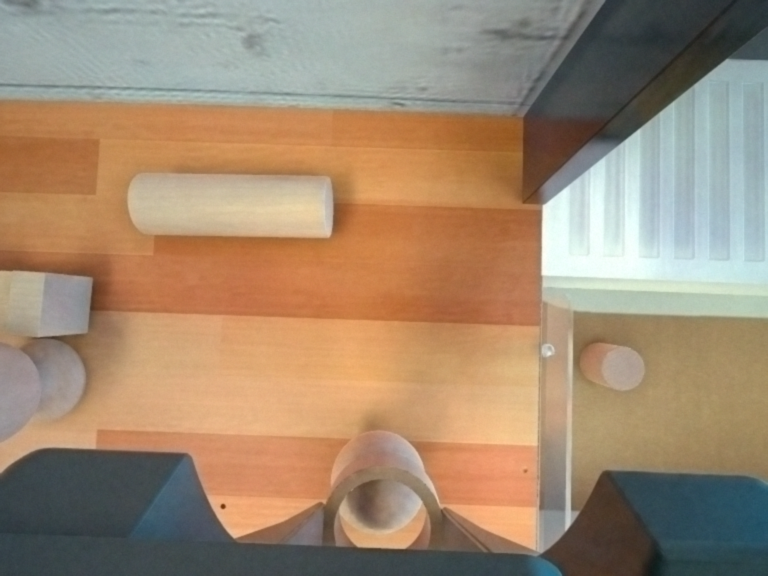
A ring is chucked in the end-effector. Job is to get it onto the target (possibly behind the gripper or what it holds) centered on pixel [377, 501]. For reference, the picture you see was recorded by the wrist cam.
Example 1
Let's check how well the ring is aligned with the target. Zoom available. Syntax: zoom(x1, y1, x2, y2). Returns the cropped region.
zoom(270, 370, 460, 560)
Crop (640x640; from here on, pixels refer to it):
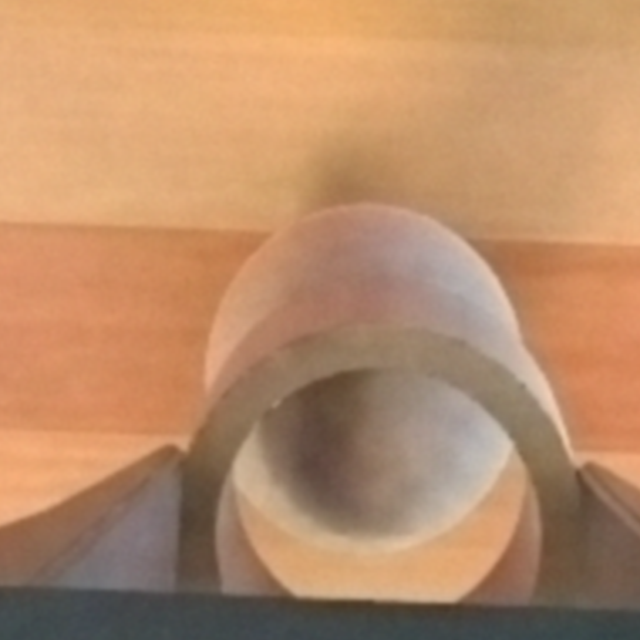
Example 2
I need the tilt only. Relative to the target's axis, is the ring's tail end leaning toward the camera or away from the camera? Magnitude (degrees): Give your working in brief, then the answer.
If it were straight, the ring would be seen about 25° from end-on
It's seen about 23° from end-on
Its tail end leans 25 - 23 = 2° toward the camera, so its leading end points away from the camera
So: 2 deg toward
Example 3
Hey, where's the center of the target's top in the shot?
[361, 443]
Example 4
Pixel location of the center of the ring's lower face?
[379, 468]
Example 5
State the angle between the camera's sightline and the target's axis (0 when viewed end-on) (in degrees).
24
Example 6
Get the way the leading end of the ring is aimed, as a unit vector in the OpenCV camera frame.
[0.00, 0.09, 1.00]
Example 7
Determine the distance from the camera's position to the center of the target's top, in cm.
18.1 cm
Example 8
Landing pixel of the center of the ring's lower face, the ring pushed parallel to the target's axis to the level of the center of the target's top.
[380, 439]
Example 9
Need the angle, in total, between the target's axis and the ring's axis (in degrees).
3
